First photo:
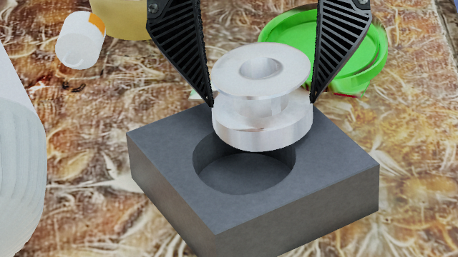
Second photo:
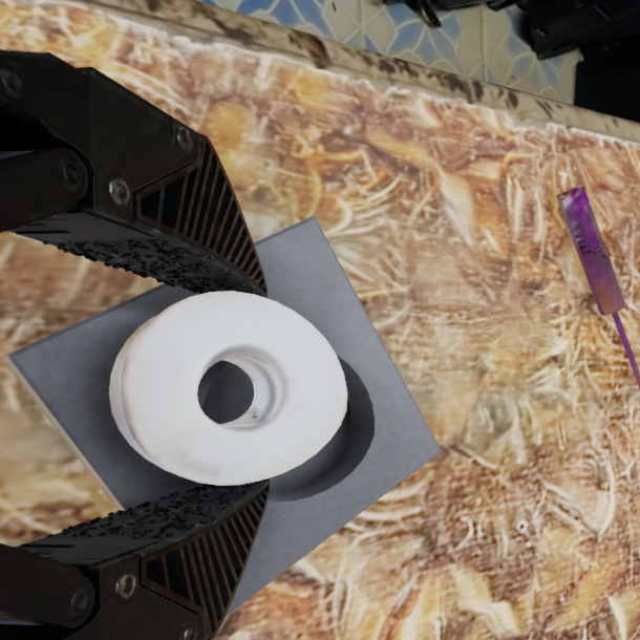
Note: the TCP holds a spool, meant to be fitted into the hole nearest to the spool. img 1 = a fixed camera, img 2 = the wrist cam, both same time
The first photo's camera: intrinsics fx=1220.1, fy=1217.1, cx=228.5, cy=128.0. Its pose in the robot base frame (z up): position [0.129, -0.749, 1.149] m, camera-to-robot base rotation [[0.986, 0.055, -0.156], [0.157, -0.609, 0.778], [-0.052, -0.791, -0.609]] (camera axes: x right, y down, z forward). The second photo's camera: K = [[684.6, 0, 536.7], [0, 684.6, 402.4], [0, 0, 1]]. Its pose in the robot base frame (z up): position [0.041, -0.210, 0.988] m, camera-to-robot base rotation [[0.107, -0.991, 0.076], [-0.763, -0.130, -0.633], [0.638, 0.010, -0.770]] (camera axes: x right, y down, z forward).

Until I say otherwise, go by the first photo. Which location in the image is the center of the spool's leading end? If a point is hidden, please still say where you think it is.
(260, 121)
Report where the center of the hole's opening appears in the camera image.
(242, 158)
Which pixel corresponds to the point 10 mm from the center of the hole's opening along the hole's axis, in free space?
(241, 142)
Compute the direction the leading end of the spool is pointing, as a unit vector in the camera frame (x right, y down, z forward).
[0.05, 0.83, 0.55]
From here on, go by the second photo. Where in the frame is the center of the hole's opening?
(295, 422)
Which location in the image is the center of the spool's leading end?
(219, 393)
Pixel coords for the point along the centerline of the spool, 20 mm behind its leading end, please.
(235, 393)
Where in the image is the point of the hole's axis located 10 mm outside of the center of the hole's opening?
(306, 423)
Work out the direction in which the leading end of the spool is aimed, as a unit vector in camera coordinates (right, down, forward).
[-0.58, -0.01, 0.81]
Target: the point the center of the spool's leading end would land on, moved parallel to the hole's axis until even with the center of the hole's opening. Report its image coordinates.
(215, 393)
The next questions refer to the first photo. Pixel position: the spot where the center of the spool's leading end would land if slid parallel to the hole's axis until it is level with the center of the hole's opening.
(261, 128)
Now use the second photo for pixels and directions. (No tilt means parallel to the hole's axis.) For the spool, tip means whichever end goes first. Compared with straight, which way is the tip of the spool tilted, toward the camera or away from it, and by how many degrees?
Away from the camera, 4°
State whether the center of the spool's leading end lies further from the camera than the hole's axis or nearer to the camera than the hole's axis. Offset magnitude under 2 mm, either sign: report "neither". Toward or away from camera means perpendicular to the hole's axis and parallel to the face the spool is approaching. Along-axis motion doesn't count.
nearer
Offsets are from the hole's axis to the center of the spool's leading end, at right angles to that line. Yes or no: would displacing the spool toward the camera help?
No
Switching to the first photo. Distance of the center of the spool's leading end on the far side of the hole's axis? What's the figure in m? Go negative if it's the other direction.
0.0233
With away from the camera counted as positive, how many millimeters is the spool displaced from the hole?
23.3 mm
